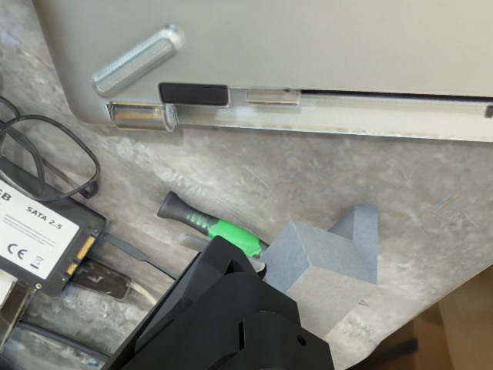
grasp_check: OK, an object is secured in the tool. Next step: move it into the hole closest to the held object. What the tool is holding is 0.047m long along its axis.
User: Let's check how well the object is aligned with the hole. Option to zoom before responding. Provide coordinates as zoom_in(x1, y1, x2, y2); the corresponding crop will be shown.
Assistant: zoom_in(210, 210, 310, 310)
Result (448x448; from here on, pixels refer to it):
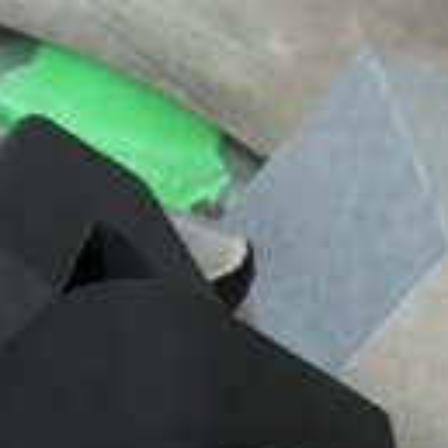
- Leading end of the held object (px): x=238, y=263
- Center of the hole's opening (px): x=225, y=293
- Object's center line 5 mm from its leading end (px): x=203, y=250
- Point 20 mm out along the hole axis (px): x=56, y=247
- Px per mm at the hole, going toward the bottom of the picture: 10.1
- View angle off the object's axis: 46.6 degrees
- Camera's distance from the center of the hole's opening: 21.9 cm
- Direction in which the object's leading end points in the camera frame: [0.71, 0.36, 0.61]
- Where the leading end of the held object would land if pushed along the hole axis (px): x=259, y=269

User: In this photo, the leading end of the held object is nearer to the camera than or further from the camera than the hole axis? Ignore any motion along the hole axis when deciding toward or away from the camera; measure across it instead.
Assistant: Nearer

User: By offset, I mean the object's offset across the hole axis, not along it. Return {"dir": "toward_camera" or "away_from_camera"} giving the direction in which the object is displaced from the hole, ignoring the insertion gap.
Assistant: {"dir": "toward_camera"}

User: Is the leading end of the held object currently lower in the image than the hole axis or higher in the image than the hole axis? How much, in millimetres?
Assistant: 3.2 mm higher

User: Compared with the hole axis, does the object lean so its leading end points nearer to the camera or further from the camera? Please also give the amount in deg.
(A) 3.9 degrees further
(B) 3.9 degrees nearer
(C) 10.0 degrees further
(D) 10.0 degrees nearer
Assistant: C

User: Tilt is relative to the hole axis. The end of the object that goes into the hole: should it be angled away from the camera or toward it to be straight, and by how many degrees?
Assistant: Toward the camera, 10.0°
